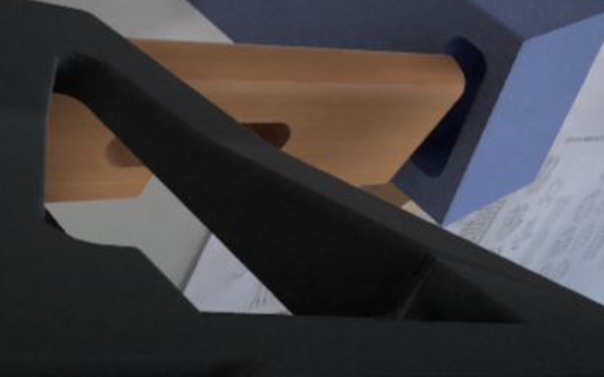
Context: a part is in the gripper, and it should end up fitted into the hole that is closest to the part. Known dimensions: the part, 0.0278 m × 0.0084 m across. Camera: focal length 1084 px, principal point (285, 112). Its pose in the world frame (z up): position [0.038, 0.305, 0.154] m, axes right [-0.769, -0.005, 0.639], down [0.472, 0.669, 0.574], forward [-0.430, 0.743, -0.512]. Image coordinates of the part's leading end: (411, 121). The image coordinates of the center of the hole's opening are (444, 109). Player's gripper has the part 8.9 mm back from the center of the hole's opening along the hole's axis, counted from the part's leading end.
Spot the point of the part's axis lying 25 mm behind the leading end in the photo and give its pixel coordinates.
(301, 121)

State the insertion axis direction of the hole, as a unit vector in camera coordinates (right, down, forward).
[0.73, -0.26, 0.63]

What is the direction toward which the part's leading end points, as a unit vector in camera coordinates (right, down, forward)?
[0.76, 0.00, 0.65]

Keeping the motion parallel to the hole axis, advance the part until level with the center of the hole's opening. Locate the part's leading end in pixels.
(445, 108)

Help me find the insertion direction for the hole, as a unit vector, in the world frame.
[-0.96, 0.29, 0.00]

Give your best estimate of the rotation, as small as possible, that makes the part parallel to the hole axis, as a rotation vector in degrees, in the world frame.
[-3, -9, 12]

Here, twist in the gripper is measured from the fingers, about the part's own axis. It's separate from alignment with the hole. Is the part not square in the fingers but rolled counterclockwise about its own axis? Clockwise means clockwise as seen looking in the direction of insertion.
no

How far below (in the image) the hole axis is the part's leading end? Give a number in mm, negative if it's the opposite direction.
0

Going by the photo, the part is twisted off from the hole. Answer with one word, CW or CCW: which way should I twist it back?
CCW

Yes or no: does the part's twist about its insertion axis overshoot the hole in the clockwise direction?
Yes

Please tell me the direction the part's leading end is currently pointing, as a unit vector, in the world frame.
[-0.86, 0.48, 0.16]

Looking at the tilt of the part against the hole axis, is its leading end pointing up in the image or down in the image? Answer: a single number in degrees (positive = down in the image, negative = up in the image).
14.4

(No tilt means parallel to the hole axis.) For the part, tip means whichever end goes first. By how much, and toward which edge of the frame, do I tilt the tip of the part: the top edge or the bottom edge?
14.4° toward the top edge
